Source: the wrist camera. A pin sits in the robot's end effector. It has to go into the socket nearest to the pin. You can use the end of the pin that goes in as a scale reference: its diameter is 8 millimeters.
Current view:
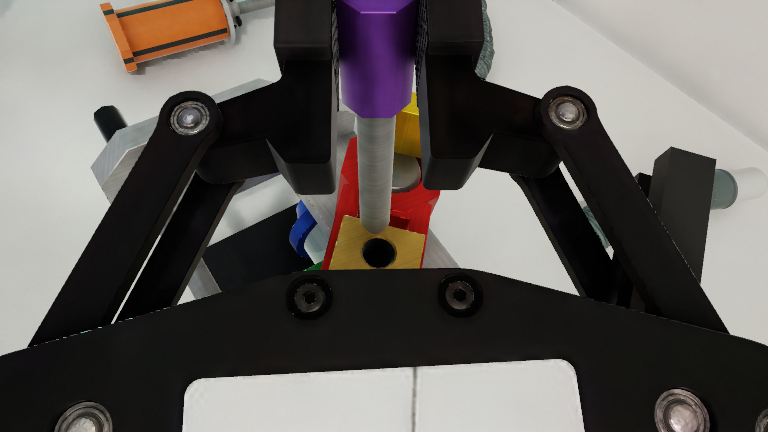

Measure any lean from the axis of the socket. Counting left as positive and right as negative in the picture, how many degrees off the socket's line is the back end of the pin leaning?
7°
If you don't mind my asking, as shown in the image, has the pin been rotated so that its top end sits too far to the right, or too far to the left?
Its top end sits 7° too far to the left.
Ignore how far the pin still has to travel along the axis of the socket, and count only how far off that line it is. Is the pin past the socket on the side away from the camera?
Yes
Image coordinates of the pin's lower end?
(374, 226)
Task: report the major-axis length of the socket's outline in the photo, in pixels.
32 px
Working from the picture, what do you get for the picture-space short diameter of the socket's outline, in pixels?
28 px
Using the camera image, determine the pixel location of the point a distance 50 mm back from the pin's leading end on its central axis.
(376, 101)
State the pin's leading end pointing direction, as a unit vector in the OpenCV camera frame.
[-0.02, 0.51, 0.86]
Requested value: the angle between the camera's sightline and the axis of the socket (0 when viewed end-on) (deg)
27°
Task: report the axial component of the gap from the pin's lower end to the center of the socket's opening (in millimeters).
3.8 mm
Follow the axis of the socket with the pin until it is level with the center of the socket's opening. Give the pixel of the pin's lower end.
(373, 232)
